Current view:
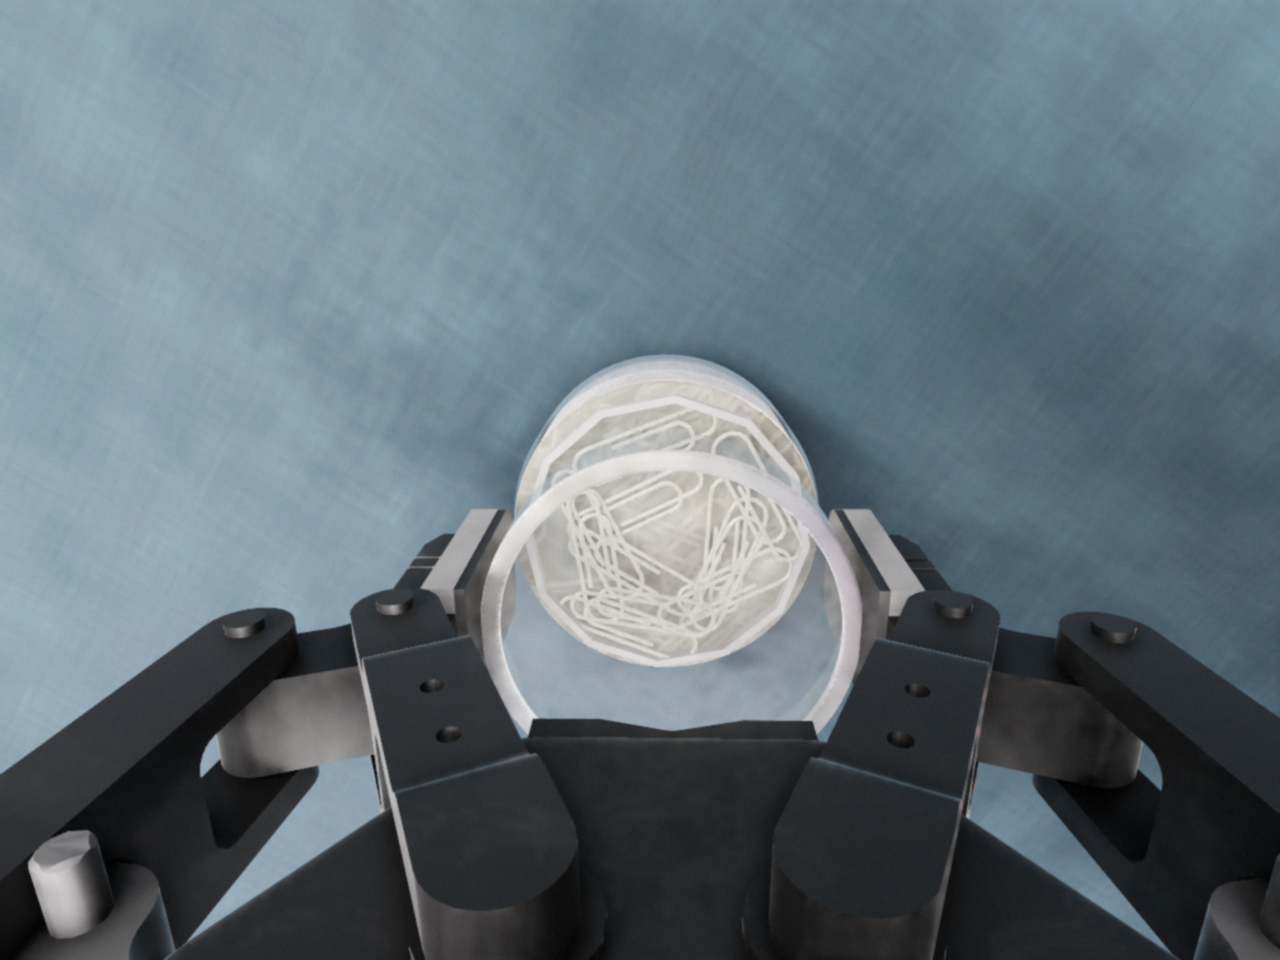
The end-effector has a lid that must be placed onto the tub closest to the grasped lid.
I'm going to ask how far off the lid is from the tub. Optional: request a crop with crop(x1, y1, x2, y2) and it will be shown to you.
crop(330, 280, 910, 860)
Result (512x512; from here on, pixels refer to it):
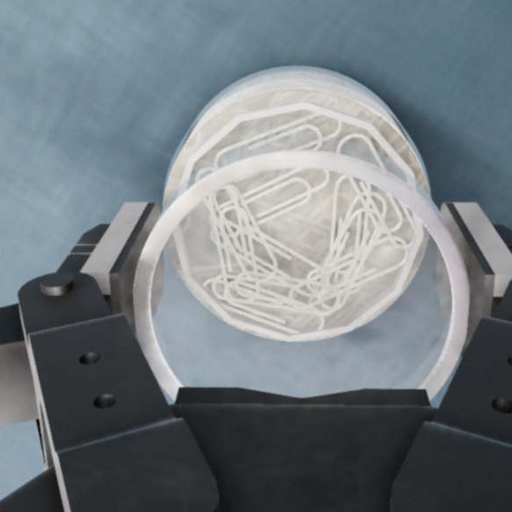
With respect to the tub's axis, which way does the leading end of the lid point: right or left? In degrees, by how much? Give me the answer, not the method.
0 deg
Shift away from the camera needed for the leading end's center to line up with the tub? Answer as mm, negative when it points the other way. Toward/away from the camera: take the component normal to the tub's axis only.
-6.2
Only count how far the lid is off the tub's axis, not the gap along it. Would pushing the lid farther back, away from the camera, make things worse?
Yes
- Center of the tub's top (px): (296, 227)
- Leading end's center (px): (299, 284)
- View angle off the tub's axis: 20 deg
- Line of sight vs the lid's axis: 26 deg
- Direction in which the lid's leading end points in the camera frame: [0.03, -0.31, 0.95]
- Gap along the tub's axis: 15.0 mm
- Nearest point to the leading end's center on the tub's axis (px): (297, 254)
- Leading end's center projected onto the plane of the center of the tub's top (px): (299, 254)
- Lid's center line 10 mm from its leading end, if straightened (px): (300, 307)
